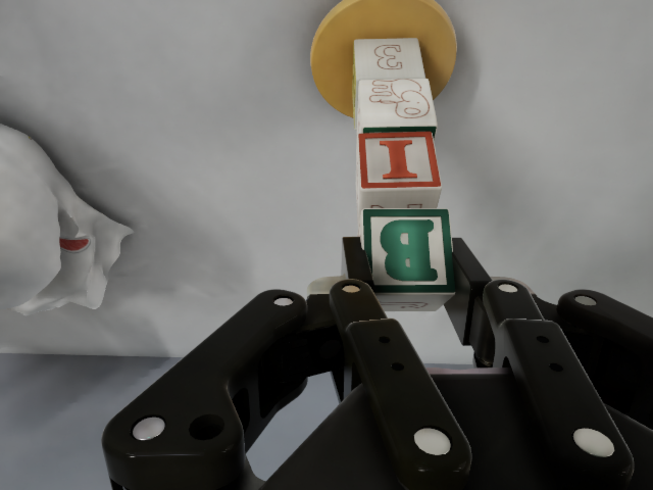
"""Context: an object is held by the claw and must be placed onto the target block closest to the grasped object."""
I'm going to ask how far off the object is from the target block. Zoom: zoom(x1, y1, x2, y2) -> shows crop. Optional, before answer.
zoom(310, 140, 500, 330)
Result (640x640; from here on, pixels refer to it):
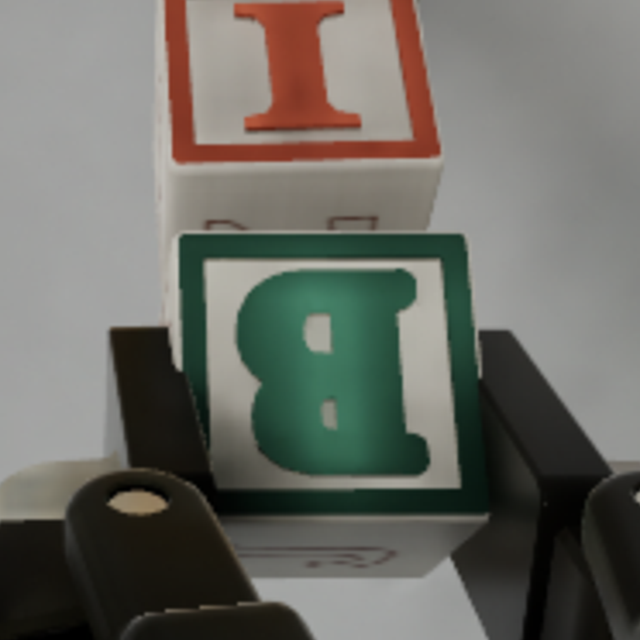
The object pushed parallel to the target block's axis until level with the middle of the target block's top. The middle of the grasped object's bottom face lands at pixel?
[294, 223]
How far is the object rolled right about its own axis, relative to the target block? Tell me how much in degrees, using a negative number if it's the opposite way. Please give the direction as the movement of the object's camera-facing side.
+2
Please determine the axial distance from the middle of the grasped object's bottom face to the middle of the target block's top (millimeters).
8.2
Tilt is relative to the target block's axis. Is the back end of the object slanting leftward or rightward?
It slants leftward.
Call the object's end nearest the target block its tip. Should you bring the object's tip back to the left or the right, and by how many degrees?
The left, 3°
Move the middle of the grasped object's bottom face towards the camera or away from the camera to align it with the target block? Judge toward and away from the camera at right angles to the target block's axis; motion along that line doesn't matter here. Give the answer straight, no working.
Away
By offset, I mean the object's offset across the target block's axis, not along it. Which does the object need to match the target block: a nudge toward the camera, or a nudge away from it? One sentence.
It needs a nudge away from the camera.
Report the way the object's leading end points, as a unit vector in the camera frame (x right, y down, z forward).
[0.00, -0.95, 0.32]
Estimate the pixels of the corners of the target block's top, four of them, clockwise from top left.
[166, 166], [449, 159], [407, 324], [161, 330]
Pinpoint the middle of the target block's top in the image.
[295, 251]
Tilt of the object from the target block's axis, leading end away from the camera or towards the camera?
Towards
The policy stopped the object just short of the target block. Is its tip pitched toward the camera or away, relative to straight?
Its tip is pitched toward the camera.
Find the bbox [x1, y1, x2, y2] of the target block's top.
[161, 159, 449, 330]
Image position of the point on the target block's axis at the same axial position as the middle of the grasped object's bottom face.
[301, 308]
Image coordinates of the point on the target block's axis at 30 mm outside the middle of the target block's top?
[319, 477]
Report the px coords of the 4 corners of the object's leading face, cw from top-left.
[171, 227], [471, 227], [409, 328], [155, 328]
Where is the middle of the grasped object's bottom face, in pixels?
[300, 281]
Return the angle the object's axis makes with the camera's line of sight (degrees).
69
